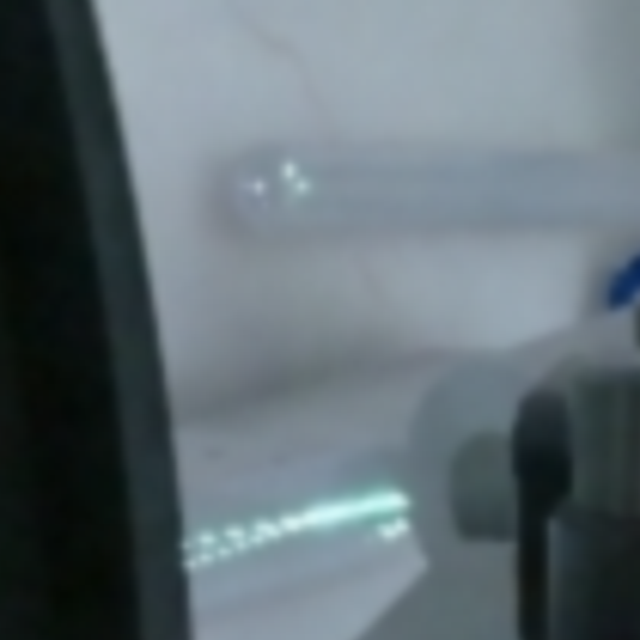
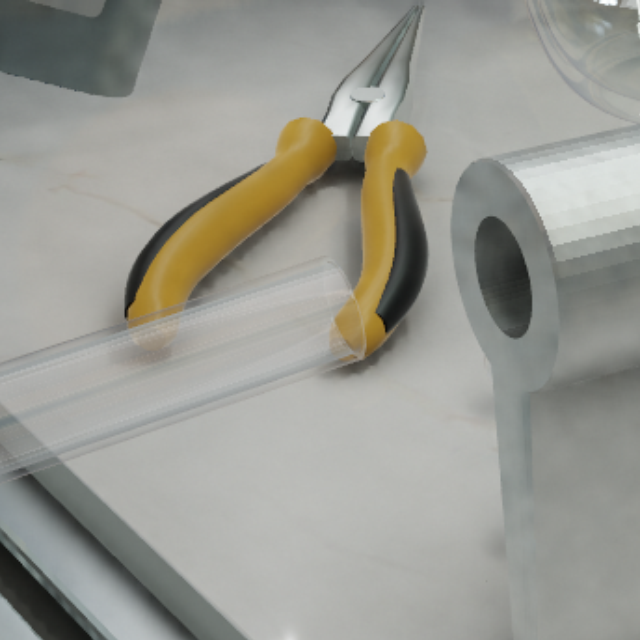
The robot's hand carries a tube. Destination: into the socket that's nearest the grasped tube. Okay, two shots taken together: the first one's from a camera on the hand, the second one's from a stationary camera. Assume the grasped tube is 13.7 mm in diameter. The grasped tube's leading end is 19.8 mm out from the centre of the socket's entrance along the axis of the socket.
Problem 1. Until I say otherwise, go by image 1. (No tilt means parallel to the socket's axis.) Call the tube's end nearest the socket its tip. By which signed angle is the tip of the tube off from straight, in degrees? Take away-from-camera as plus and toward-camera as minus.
-5°
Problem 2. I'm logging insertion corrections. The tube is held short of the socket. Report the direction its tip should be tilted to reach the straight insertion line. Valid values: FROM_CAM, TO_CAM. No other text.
FROM_CAM
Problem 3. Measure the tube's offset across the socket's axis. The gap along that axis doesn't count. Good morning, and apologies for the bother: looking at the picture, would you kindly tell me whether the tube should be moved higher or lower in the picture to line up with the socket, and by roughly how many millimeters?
Lower, by 5 mm
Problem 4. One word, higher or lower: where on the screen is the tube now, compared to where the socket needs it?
higher
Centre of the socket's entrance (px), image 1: (501, 506)
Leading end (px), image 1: (366, 503)
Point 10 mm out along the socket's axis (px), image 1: (442, 531)
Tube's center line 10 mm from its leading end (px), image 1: (289, 525)
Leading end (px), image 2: (343, 307)
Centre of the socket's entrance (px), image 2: (502, 277)
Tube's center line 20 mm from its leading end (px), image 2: (193, 358)
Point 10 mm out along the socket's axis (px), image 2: (431, 295)
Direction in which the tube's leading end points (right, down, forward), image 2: [0.89, -0.32, 0.33]
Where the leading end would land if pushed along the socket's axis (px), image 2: (484, 273)
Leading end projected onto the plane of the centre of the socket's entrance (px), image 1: (488, 456)
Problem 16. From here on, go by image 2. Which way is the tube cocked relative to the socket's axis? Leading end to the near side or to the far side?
Near side
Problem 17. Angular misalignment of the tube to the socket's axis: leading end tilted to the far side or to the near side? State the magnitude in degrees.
4 deg to the near side
